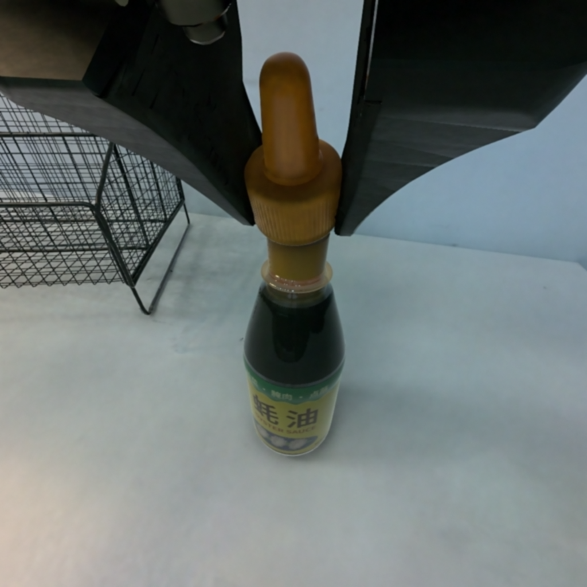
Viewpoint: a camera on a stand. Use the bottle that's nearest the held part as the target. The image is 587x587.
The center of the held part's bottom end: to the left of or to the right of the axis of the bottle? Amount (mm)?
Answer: left, 0.7 mm

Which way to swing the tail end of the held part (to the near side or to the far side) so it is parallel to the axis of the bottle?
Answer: far side

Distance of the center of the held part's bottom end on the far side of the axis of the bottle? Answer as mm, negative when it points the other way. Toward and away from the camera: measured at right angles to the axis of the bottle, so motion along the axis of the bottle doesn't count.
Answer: -3.2

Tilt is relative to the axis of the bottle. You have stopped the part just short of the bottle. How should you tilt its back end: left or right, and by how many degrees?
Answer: Right, 5°

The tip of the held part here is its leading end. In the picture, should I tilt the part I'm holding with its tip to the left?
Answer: Yes
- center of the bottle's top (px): [298, 230]
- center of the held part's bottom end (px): [296, 211]
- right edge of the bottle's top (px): [330, 231]
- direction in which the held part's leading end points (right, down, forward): [0.08, 0.43, 0.90]
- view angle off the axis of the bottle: 64°
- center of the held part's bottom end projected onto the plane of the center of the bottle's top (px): [296, 234]
